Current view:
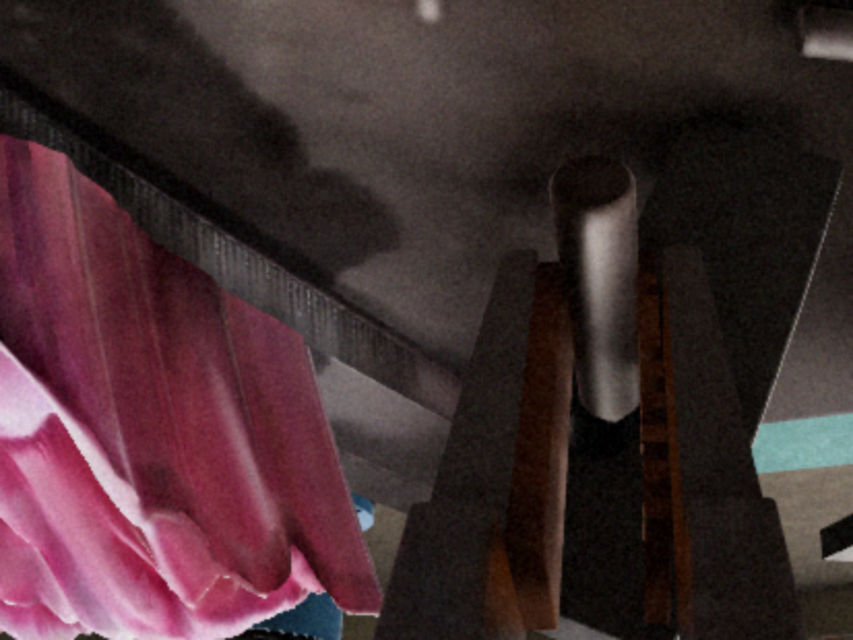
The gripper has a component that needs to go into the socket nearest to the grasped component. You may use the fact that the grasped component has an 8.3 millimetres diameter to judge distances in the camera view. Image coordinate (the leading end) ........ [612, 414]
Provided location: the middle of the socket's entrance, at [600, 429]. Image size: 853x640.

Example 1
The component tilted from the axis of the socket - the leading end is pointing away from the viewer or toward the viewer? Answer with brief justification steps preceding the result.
Leading end at [612, 414]
30 mm back along its center line: [599, 272]
If it were straight, that would be at [605, 299]
The difference has a component of 28.1 px away from the viewer
At about 7.84 px/mm, that's 28.1 / 7.84 = 3.6 mm
Its rear end leans asin(3.6 / 30) = 7° that way, so its leading end points toward the viewer
Answer: Toward
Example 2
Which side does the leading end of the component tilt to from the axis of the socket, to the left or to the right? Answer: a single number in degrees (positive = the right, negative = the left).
1
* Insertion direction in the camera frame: [0.05, 0.47, 0.88]
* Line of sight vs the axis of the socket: 23°
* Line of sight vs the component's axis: 31°
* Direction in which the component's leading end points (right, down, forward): [0.07, 0.57, 0.82]
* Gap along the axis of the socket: 4.8 mm
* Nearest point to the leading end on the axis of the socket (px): [599, 415]
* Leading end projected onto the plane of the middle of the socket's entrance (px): [613, 428]
